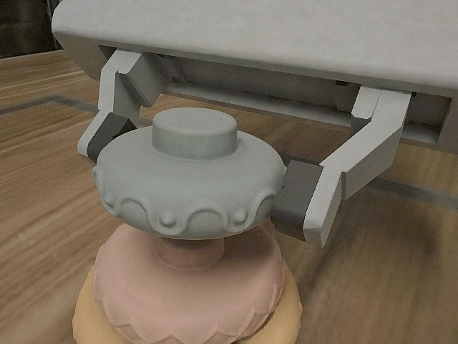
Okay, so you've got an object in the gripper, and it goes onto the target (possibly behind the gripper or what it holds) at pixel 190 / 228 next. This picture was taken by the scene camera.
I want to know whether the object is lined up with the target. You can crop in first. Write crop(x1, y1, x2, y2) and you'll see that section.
crop(70, 30, 330, 290)
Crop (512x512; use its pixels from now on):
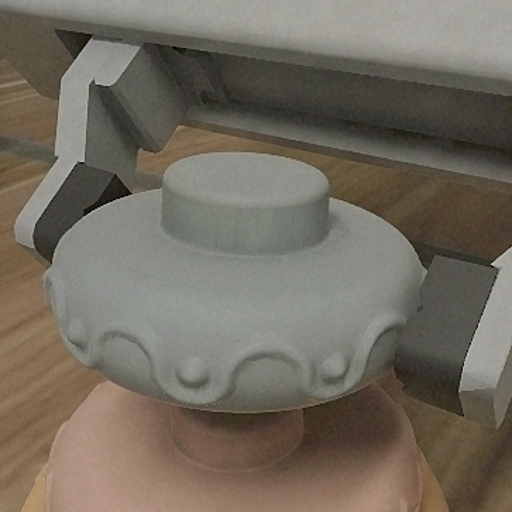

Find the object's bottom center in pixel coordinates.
(241, 323)

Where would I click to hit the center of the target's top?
(236, 389)

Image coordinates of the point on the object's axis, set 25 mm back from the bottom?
(247, 182)

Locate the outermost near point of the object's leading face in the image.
(244, 421)

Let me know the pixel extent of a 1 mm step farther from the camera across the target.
3.1

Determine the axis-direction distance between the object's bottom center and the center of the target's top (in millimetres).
21.2 mm

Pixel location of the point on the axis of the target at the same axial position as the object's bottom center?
(234, 296)

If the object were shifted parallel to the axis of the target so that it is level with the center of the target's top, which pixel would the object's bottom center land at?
(243, 421)

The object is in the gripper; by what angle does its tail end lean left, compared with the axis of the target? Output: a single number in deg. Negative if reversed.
-2.9

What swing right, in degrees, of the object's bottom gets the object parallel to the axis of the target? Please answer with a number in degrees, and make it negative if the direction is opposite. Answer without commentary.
2.9

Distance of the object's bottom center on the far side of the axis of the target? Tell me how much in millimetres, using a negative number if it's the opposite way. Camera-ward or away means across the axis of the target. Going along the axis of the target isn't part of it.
-9.5

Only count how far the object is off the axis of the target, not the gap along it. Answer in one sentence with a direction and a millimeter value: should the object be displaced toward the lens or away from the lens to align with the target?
It should be displaced 9.5 mm away from the lens.

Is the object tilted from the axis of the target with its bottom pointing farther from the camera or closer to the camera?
Closer

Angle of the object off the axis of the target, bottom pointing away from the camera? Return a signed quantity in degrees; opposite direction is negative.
-3.6
